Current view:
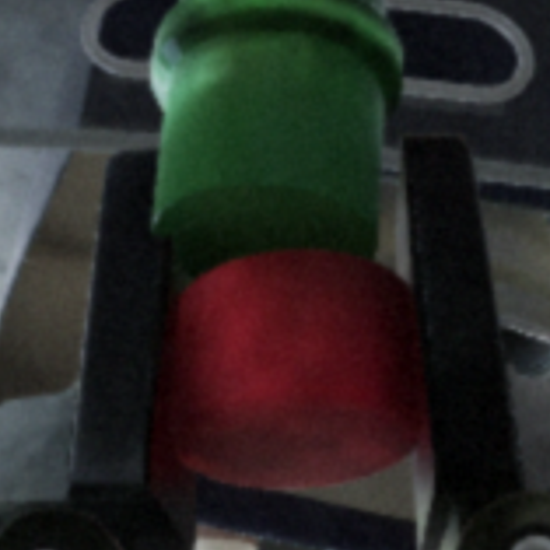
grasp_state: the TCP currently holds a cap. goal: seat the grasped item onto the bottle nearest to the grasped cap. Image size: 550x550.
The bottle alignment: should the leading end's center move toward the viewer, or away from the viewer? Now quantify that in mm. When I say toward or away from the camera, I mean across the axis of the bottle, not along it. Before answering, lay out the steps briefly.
Leading end at (294, 316), bottle at (264, 245)
Gap along the axis ≈ 3.4 mm
Pushed straight on, it lands at (296, 285)
Its miss has a component of 37.8 px away from the viewer
Scale that way ≈ 4.86 px/mm
Offset = 37.8 / 4.86 = 7.8 mm
=> 7.8 mm toward
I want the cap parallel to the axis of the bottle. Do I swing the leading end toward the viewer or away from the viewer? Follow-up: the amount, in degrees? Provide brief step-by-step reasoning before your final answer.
If it were straight, the cap would be seen about 65° from end-on
It's seen about 60° from end-on
Its tail end leans 65 - 60 = 5° toward the viewer, so its leading end points away from the viewer
=> 5° toward
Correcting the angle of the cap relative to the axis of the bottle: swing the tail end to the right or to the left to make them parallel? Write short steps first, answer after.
Leading end at (294, 316)
10 mm back along its center line: (298, 409)
If it were straight, that would be at (288, 412)
The difference has a component of 9.2 px to the right
At about 10.65 px/mm, that's 9.2 / 10.65 = 0.9 mm
Its tail end leans asin(0.9 / 10) = 5° that way, so its leading end points to the left
=> Left
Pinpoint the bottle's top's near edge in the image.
(266, 183)
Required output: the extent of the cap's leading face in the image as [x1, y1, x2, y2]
[173, 248, 416, 372]
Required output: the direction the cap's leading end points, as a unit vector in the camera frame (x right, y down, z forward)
[-0.01, -0.86, 0.50]
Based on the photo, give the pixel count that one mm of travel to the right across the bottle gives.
10.8
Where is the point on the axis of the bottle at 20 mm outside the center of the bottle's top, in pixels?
(248, 452)
